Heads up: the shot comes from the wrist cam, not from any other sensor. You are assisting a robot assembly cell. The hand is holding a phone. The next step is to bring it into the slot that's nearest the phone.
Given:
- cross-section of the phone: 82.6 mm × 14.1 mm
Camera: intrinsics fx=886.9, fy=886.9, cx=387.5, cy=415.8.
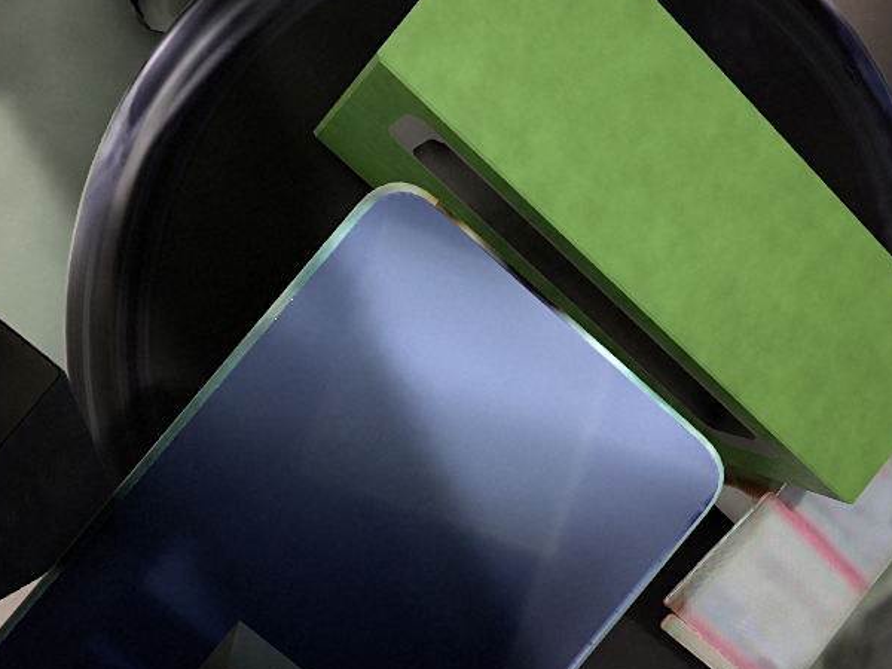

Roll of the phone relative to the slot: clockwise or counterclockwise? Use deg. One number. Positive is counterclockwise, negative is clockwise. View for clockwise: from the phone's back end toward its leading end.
8

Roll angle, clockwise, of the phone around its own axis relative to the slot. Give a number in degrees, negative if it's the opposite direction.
-8

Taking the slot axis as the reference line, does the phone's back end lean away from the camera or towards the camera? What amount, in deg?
0 deg

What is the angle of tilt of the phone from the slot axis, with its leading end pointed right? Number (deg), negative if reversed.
1

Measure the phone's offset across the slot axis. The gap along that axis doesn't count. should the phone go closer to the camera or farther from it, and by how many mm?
farther from the camera, 13.9 mm

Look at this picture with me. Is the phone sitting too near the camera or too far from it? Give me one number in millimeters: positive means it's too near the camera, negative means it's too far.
+13.9 mm

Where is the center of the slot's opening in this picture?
(587, 298)

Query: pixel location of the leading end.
(566, 321)

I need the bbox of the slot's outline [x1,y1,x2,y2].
[409, 135, 762, 443]

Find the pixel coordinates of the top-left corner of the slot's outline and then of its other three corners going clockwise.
(409, 151), (435, 135), (762, 443), (707, 427)

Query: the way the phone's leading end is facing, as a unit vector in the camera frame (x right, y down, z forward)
[0.64, -0.77, 0.02]

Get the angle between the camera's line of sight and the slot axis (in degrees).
75 deg

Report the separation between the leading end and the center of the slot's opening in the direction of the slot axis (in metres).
0.0093 m

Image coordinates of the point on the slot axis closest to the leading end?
(558, 335)

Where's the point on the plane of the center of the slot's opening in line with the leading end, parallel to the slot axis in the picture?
(598, 280)
